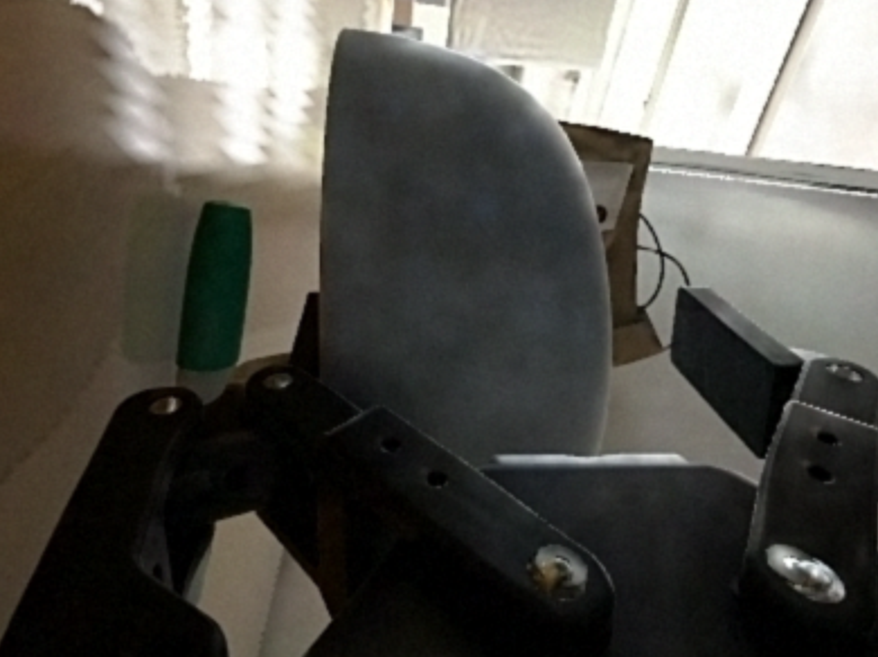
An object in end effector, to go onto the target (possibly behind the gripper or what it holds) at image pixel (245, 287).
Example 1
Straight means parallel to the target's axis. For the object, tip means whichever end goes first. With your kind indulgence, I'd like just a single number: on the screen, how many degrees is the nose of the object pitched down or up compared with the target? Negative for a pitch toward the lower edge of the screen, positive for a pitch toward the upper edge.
-8°
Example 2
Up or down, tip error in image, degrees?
Down 8°
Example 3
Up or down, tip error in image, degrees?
Down 8°
